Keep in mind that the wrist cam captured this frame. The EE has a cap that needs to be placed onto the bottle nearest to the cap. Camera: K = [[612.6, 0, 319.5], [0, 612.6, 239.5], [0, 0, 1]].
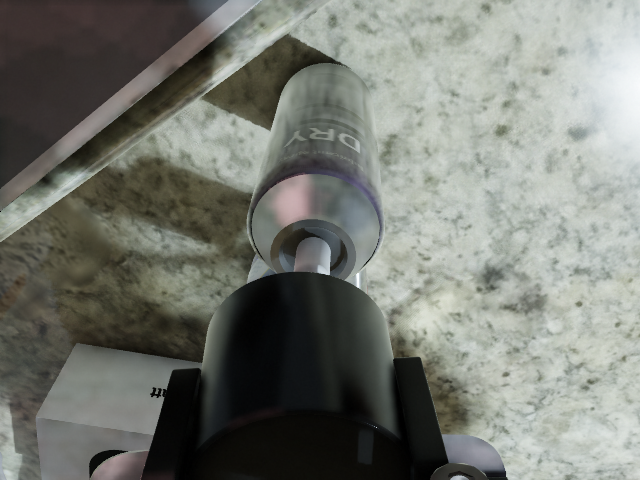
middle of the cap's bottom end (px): x=298, y=343
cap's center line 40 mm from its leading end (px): x=300, y=464
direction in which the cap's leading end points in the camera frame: [-0.04, -0.56, 0.83]
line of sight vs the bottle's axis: 36°
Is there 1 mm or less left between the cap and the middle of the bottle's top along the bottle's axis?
no
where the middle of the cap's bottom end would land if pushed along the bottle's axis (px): x=304, y=278
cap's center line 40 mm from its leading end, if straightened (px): x=285, y=461
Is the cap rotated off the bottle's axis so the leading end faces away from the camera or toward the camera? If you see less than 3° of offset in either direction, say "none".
none
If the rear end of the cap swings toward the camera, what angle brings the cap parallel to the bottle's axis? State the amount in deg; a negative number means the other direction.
1
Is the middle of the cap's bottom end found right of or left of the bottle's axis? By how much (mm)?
left, 2.0 mm
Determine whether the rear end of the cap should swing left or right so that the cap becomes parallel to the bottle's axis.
left
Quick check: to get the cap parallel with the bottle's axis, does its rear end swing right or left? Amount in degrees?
left, 5°
